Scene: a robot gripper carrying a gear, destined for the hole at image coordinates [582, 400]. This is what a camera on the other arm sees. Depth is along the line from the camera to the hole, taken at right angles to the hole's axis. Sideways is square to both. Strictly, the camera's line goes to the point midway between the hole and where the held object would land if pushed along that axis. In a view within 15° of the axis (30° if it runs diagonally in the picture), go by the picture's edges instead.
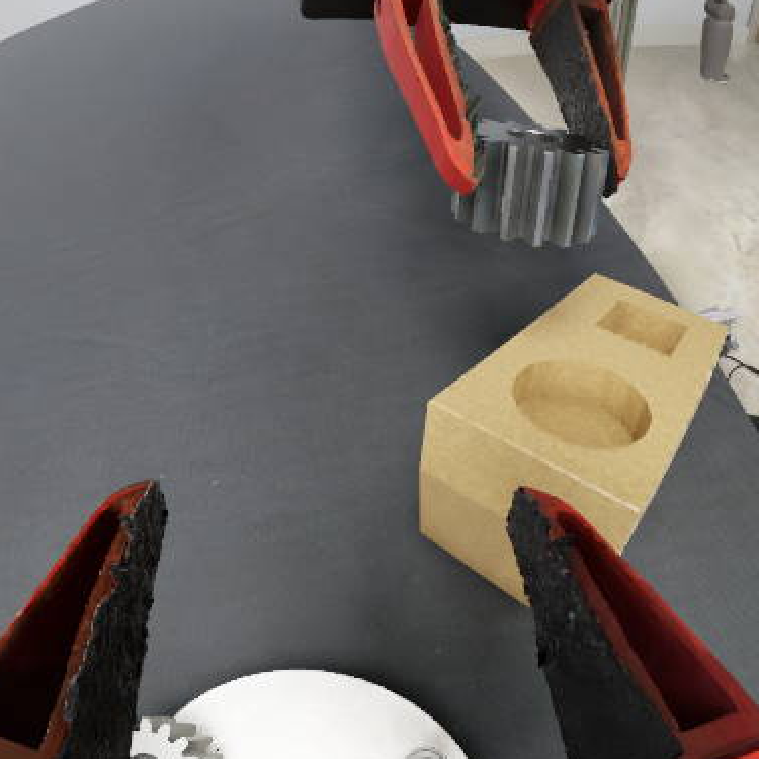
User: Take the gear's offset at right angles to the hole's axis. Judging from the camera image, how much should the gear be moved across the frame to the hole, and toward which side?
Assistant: 28.0 mm toward the right
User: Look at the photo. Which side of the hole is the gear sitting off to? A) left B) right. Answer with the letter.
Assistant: A
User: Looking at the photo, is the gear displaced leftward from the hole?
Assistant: Yes
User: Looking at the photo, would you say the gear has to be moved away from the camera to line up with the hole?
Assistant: No
